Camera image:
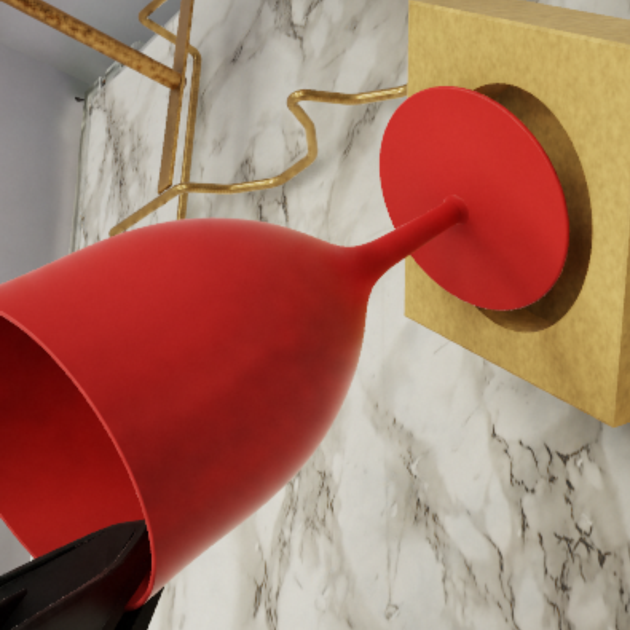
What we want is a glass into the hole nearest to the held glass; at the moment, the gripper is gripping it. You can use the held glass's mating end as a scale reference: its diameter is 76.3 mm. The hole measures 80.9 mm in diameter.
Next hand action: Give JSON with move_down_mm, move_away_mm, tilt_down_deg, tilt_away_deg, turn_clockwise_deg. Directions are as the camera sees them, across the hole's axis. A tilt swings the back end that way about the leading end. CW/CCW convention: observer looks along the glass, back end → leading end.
{"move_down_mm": 5.1, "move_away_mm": -2.6, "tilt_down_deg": -14, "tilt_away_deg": 9, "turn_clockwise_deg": 0}
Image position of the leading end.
[471, 200]
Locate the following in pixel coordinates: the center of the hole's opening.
[506, 210]
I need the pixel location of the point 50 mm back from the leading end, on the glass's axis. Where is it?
[366, 263]
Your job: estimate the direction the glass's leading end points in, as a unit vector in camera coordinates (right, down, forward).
[0.65, -0.43, 0.63]
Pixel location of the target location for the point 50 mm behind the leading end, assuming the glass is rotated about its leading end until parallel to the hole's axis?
[338, 225]
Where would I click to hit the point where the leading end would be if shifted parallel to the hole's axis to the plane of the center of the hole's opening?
[498, 195]
